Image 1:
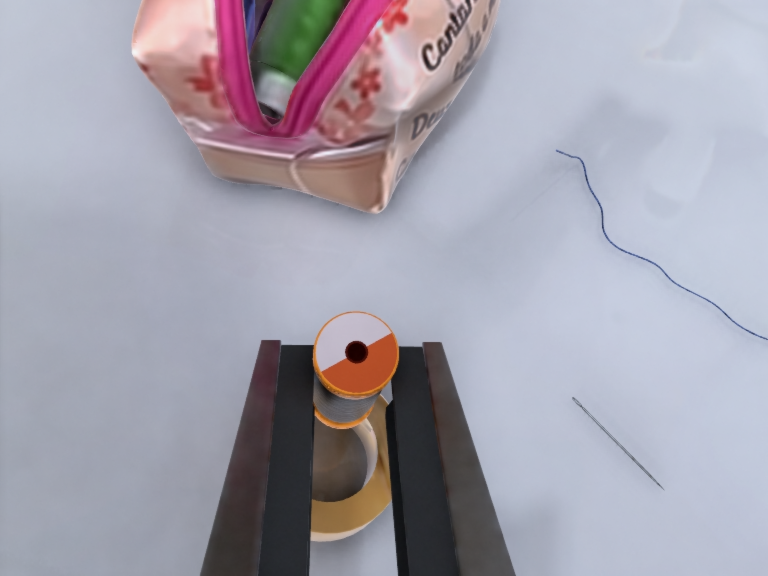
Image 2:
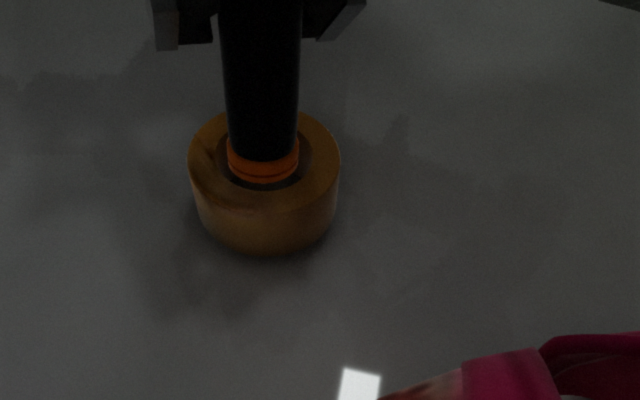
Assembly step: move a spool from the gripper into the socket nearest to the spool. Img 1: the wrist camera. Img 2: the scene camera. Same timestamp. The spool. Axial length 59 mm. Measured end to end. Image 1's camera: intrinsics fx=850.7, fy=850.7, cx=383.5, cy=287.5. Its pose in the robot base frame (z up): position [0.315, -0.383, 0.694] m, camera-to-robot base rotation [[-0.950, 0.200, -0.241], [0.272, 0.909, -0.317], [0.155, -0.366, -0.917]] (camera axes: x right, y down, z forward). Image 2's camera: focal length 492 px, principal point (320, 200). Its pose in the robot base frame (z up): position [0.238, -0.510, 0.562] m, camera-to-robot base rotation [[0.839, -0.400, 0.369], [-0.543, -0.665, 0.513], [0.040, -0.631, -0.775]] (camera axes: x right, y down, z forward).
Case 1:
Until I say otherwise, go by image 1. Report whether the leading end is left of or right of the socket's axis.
Right
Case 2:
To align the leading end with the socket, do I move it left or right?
Left
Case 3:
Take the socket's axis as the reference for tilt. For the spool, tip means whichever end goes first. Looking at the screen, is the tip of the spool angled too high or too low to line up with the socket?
Too high
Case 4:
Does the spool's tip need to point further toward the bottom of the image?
Yes
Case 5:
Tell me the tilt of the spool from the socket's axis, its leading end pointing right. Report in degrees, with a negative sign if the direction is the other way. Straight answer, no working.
3
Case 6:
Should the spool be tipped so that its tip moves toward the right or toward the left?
Its tip should move toward the left.
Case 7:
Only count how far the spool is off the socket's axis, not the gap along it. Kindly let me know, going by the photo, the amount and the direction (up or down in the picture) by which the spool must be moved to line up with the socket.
Down, 12.4 mm
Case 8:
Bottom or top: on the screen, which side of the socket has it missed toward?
top
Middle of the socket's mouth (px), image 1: (327, 449)
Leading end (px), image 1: (341, 396)
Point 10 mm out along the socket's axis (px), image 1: (331, 441)
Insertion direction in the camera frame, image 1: [-0.16, 0.37, 0.92]
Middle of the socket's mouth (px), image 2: (264, 153)
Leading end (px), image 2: (263, 161)
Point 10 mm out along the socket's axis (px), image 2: (262, 127)
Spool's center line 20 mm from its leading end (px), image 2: (261, 92)
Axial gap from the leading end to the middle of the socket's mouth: 0.0102 m
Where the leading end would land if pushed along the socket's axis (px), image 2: (265, 187)
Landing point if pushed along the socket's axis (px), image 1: (337, 405)
